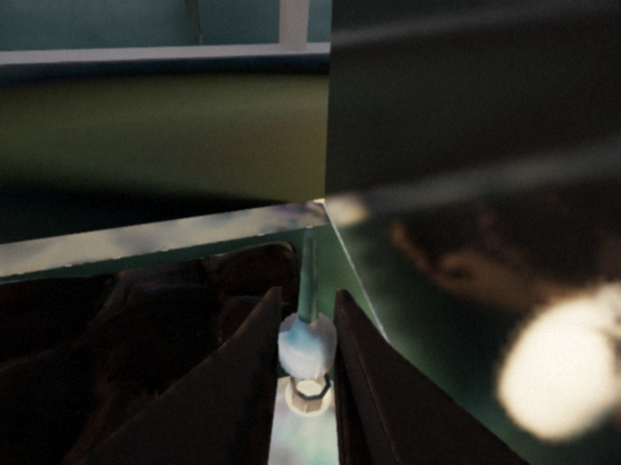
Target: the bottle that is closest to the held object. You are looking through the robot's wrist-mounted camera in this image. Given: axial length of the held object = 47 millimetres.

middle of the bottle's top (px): x=310, y=381
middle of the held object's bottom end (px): x=307, y=353
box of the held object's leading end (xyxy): [277, 328, 336, 381]
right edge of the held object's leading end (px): x=335, y=357
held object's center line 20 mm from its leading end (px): x=307, y=311
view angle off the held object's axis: 30°
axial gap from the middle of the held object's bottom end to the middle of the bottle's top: 12 mm
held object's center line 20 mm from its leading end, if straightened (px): x=312, y=310
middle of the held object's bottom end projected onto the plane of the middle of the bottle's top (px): x=304, y=375
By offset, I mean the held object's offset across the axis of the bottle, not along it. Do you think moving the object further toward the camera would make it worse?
No
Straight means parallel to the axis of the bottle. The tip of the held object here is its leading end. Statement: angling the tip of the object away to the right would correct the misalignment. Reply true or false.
false
